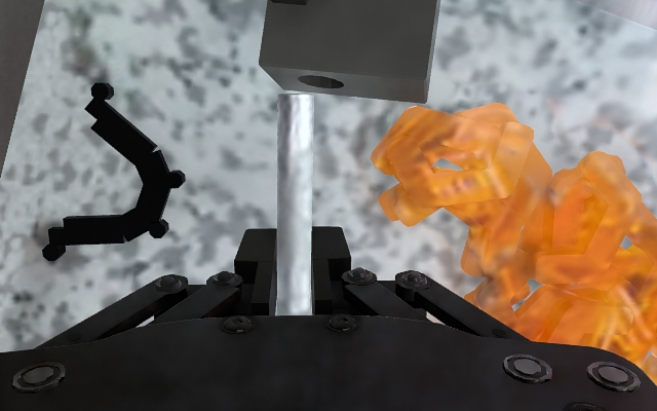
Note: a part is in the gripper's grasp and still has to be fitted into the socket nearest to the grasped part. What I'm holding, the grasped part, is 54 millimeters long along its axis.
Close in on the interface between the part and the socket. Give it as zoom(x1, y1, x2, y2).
zoom(190, 50, 400, 260)
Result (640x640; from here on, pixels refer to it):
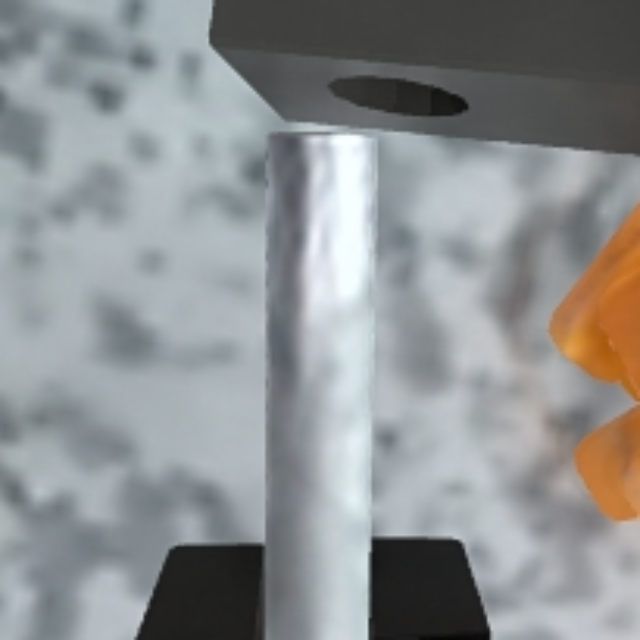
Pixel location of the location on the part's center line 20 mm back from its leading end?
(319, 409)
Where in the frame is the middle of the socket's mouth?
(398, 97)
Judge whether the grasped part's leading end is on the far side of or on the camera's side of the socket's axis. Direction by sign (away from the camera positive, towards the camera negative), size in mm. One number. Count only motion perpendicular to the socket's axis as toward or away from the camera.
0
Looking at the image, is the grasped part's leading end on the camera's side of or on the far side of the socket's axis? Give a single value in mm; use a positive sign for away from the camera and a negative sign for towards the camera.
0
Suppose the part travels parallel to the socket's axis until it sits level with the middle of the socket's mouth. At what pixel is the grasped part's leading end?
(329, 87)
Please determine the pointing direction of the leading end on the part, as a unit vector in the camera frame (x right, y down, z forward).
[0.03, -0.97, -0.24]
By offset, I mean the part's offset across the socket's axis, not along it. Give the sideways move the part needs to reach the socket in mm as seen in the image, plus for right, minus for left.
+5 mm
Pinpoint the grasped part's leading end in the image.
(322, 135)
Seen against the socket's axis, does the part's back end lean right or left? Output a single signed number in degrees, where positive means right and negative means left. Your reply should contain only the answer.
7.3
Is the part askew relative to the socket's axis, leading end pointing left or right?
Left
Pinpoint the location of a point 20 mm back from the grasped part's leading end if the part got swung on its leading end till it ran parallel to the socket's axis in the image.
(283, 411)
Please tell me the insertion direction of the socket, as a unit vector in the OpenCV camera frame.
[0.14, -0.99, 0.03]
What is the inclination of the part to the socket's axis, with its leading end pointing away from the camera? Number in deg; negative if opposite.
-15.3
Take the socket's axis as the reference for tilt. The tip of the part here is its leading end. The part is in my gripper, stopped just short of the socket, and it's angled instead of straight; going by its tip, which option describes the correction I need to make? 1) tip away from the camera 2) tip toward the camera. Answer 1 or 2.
1
